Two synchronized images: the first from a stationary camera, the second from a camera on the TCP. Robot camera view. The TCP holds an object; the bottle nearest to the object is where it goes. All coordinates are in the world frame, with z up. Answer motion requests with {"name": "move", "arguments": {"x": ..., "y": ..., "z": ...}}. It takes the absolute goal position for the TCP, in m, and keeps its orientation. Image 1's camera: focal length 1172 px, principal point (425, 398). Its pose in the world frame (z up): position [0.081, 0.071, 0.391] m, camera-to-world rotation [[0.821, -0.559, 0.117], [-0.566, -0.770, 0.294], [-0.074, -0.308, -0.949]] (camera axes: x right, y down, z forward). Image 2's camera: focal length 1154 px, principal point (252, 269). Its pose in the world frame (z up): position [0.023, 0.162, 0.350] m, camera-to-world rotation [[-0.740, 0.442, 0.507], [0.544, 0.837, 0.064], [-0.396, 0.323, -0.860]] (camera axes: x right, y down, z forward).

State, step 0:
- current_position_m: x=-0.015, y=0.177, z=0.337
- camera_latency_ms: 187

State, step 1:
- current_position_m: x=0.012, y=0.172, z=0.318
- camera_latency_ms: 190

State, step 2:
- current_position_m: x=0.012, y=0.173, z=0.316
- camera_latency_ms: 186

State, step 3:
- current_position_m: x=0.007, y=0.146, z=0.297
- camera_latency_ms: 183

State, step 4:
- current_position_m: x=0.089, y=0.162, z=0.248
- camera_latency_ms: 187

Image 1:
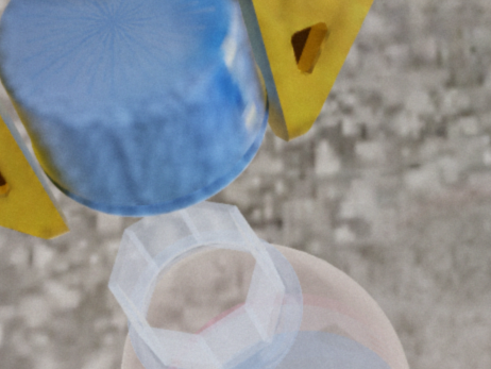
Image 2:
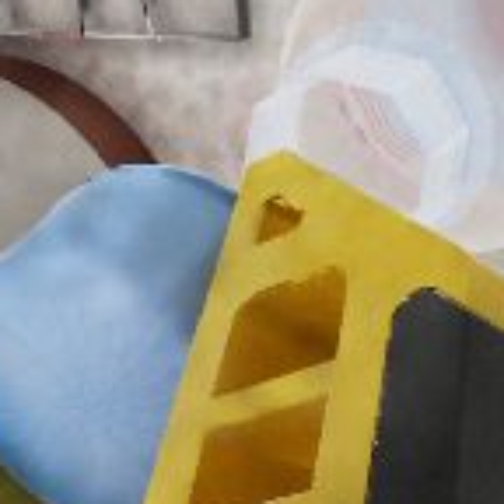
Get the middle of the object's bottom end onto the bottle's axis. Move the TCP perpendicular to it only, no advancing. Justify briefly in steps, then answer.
Now at x=0.089, y=0.162, z=0.248
Move by x=-0.007, y=-0.002, z=0.000
x: 0.089 - 0.007 = 0.082
y: 0.162 - 0.002 = 0.160
z: 0.248 + 0.000 = 0.248
=> {"name": "move", "arguments": {"x": 0.082, "y": 0.160, "z": 0.248}}
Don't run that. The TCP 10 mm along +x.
{"name": "move", "arguments": {"x": 0.099, "y": 0.162, "z": 0.248}}
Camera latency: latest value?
187 ms
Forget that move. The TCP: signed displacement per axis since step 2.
x=0.077, y=-0.011, z=-0.068
